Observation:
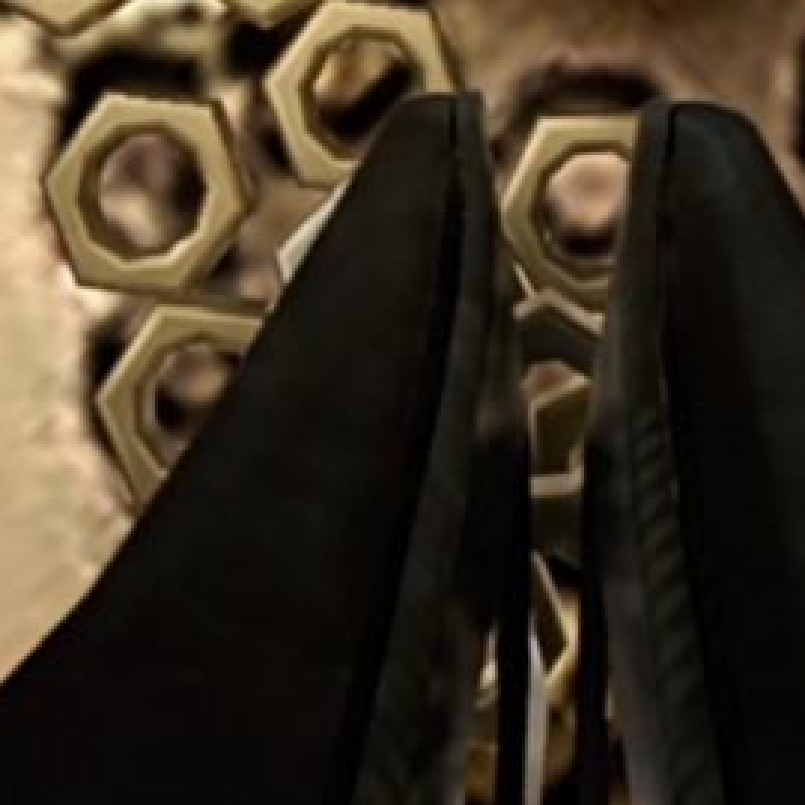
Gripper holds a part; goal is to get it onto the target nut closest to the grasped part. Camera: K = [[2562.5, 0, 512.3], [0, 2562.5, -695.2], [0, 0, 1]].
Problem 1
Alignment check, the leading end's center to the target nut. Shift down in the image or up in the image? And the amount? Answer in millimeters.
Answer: 9.0 mm down
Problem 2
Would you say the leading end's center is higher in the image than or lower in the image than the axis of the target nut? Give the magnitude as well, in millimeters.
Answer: 9.0 mm higher
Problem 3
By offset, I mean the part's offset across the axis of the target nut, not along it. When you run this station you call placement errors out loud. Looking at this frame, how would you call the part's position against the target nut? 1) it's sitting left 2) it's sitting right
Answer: 2
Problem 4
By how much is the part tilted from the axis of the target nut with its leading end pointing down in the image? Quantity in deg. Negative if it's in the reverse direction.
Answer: -3
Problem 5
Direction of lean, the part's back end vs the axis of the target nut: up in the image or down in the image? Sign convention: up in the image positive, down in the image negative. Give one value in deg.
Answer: -3
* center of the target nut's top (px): [457, 632]
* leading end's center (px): [546, 409]
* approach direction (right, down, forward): [0.00, 0.26, 0.97]
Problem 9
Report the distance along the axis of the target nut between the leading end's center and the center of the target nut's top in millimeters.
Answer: Can't tell exactly when looking along the axis: roughly 2 to 15 mm. A look from the side would help.
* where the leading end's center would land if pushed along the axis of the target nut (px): [544, 391]
